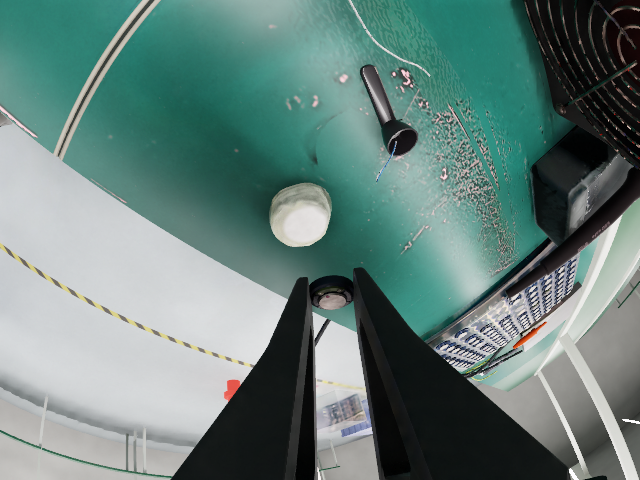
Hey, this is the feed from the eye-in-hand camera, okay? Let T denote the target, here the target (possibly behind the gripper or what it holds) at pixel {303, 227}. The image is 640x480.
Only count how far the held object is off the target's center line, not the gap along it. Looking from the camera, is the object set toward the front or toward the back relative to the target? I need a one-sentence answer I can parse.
It is set toward the back.
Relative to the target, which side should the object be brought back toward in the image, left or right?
Left
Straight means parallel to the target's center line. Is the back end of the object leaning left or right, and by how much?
Left, 9°
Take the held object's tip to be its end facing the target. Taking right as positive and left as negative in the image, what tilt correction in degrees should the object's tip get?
-9°
